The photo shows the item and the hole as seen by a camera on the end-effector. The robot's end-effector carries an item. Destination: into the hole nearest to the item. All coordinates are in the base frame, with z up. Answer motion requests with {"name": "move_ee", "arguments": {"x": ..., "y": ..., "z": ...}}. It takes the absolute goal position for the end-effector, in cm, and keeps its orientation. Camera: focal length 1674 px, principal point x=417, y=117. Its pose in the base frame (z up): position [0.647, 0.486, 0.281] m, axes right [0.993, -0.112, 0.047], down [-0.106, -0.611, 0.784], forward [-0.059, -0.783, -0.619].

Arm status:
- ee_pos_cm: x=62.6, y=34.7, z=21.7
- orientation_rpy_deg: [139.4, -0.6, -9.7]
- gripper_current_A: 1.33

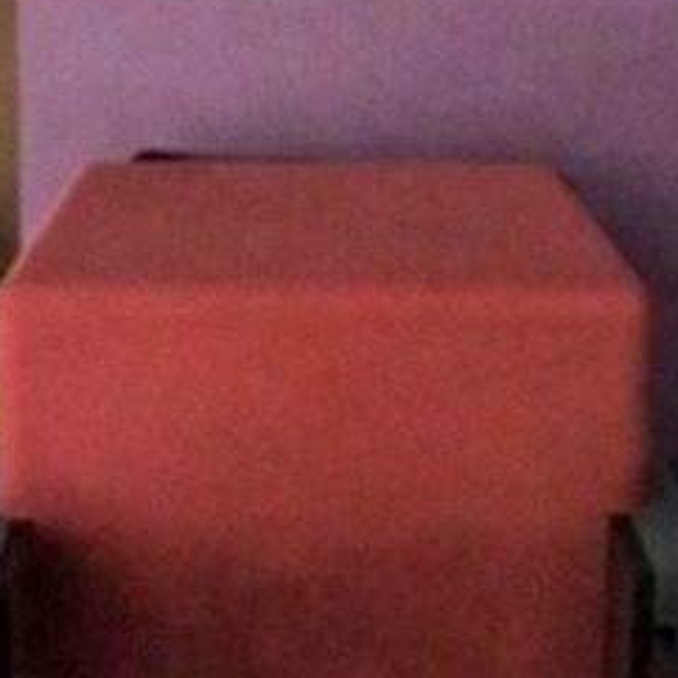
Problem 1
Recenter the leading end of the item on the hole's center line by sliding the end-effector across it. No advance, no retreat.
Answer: {"name": "move_ee", "arguments": {"x": 62.5, "y": 34.4, "z": 22.0}}
